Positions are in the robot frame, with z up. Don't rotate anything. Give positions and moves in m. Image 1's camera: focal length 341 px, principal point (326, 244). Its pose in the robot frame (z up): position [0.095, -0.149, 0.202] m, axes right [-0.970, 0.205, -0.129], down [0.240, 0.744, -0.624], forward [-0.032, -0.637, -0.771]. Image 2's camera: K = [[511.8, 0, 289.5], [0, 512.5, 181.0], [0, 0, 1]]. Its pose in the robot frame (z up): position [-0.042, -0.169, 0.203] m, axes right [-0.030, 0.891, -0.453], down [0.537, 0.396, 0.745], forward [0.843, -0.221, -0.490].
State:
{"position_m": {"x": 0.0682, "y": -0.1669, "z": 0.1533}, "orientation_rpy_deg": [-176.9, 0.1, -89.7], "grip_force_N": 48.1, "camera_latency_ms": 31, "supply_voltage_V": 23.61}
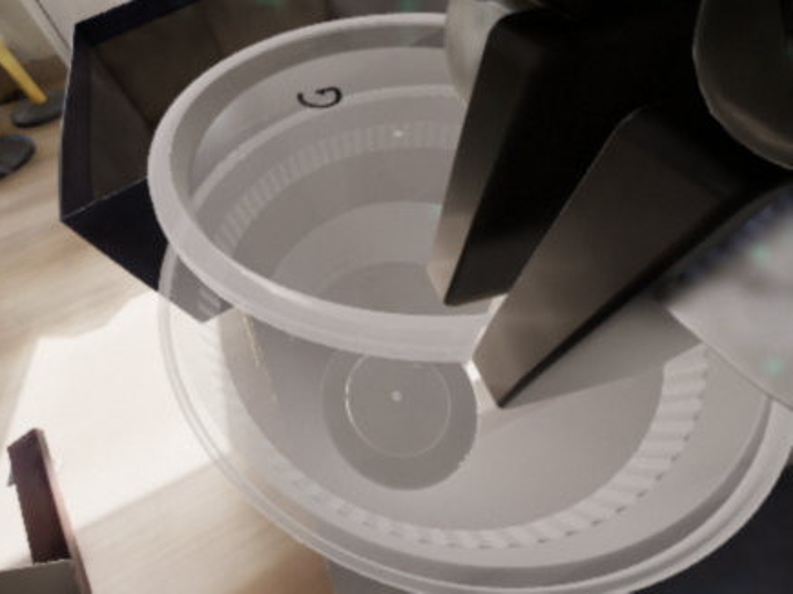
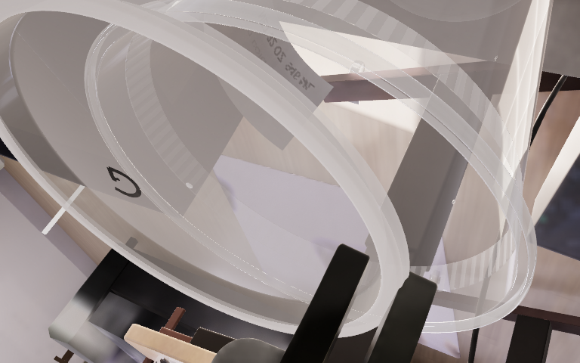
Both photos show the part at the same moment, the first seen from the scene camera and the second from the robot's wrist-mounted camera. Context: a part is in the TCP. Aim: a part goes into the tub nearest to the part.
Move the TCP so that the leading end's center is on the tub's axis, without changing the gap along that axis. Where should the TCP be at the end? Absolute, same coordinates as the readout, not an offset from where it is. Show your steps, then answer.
Now at {"x": 0.0682, "y": -0.1669, "z": 0.1533}
Move by {"x": 0.0030, "y": 0.0237, "z": 0.0000}
x: 0.0682 + 0.0030 = 0.0712
y: -0.1669 + 0.0237 = -0.1432
z: 0.1533 + 0.0000 = 0.1533
Answer: {"x": 0.0712, "y": -0.1432, "z": 0.1533}
